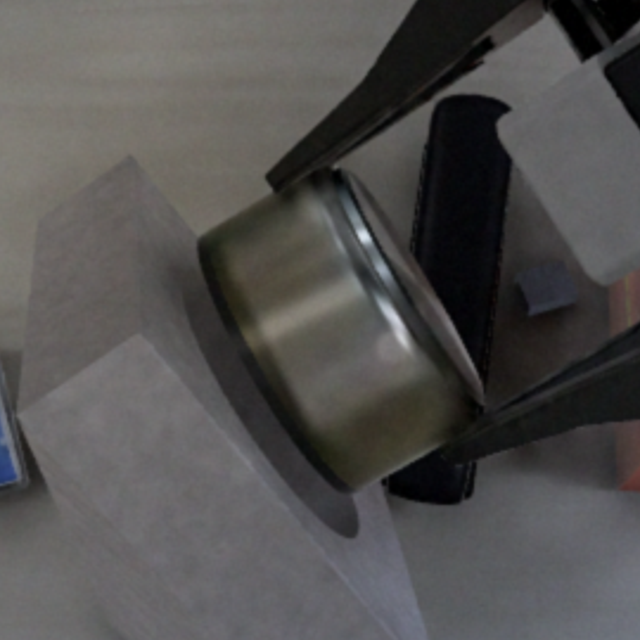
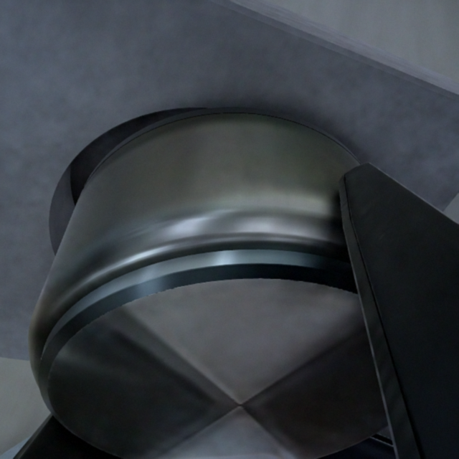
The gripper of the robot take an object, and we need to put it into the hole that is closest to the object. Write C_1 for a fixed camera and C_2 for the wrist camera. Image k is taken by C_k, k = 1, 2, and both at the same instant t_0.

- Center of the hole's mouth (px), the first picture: (272, 405)
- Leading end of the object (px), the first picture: (277, 362)
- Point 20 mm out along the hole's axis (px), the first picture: (341, 359)
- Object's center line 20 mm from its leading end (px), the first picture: (349, 320)
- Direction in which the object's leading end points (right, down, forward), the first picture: [-0.84, 0.51, 0.19]
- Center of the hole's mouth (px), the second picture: (198, 244)
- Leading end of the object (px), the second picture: (228, 248)
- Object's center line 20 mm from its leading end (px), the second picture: (233, 316)
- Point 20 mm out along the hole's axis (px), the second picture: (200, 303)
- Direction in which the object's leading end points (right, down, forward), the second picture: [-0.05, -0.65, 0.76]
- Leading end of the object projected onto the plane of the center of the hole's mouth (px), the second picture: (226, 232)
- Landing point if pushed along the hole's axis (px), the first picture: (255, 377)
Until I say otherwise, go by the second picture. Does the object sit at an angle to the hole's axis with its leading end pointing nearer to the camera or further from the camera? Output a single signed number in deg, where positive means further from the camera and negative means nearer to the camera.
-3
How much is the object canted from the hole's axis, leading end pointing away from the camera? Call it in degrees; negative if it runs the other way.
-3
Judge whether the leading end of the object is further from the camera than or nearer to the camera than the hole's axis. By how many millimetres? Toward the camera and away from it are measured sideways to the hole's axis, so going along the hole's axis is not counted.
Nearer, 3 mm
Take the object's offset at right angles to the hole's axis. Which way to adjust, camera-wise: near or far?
Far.
